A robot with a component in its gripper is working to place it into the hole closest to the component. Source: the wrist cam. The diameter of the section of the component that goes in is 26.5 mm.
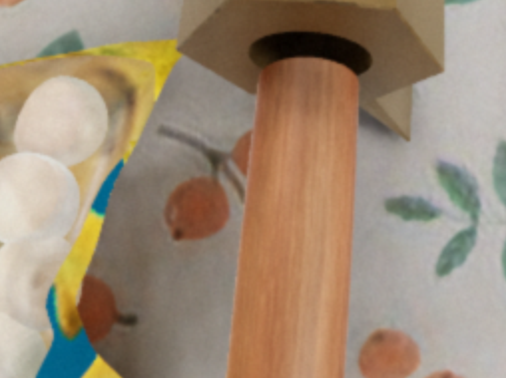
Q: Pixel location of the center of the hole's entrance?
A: [310, 58]
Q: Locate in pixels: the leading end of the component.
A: [309, 81]
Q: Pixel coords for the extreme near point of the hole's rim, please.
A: [312, 31]
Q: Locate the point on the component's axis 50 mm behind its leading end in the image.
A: [295, 268]
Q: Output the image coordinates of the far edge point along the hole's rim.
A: [308, 81]
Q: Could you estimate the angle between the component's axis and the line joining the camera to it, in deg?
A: 61 deg
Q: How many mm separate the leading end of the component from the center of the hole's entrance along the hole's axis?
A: 4.3 mm
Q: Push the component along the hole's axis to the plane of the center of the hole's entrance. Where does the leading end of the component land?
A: [310, 66]
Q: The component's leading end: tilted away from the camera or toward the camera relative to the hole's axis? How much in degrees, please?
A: away, 7 deg
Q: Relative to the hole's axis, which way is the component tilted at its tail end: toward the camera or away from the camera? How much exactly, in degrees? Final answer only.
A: toward, 7 deg
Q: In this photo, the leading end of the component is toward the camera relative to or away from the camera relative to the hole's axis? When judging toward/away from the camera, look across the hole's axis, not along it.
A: away
